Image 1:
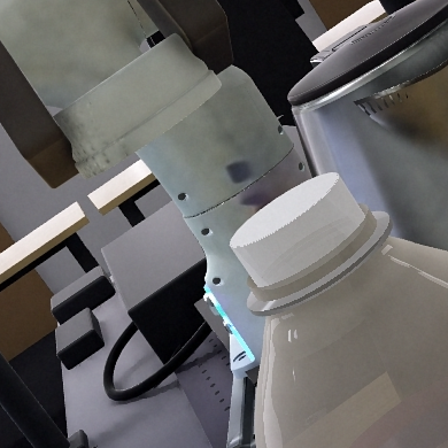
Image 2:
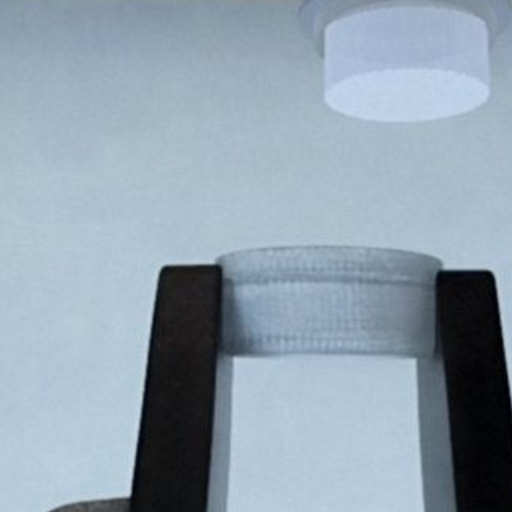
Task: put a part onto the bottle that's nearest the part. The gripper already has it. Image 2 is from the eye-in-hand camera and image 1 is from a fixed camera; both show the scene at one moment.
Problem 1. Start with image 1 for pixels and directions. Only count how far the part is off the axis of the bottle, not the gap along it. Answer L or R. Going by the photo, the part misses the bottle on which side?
L

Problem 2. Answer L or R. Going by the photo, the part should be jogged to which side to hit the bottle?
R

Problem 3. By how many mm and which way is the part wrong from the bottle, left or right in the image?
11.0 mm left

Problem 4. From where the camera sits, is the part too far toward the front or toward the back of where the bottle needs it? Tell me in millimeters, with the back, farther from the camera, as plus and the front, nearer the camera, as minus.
+3.1 mm
